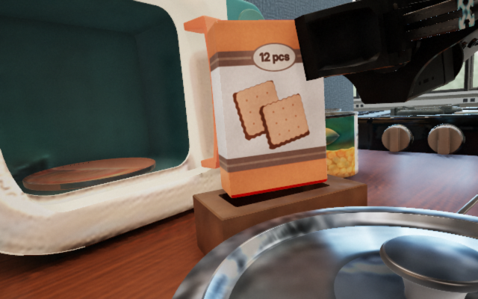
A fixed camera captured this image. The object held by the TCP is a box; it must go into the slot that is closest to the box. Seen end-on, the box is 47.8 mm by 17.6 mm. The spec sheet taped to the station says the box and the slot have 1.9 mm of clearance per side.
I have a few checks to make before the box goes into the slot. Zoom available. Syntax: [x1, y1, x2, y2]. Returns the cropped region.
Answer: [110, 0, 400, 290]
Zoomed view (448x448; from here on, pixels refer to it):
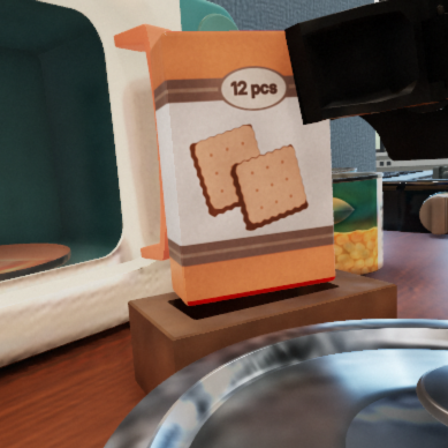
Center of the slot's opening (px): [254, 293]
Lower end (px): [253, 287]
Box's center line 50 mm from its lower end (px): [242, 121]
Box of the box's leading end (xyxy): [172, 269, 337, 308]
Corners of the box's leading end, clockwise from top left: [172, 292], [307, 269], [337, 281], [186, 308]
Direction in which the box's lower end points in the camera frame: [0.08, 0.98, 0.16]
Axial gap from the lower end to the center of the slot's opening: 2.8 mm
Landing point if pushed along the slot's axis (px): [254, 295]
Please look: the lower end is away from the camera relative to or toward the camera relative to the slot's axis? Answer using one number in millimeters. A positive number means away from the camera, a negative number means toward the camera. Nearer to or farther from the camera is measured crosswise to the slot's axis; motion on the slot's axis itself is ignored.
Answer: -2.1
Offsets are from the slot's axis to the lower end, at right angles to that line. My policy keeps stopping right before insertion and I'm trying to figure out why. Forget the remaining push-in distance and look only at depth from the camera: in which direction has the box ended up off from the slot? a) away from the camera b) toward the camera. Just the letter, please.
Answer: b
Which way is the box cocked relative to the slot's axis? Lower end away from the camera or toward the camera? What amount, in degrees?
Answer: Away, 1 degree
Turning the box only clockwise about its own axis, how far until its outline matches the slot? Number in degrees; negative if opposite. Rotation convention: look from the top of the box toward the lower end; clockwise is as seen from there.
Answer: -9
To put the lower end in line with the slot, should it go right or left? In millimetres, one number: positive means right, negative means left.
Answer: 0.2
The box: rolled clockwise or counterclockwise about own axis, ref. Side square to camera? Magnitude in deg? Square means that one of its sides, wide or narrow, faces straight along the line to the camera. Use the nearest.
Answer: Counterclockwise, 22 degrees
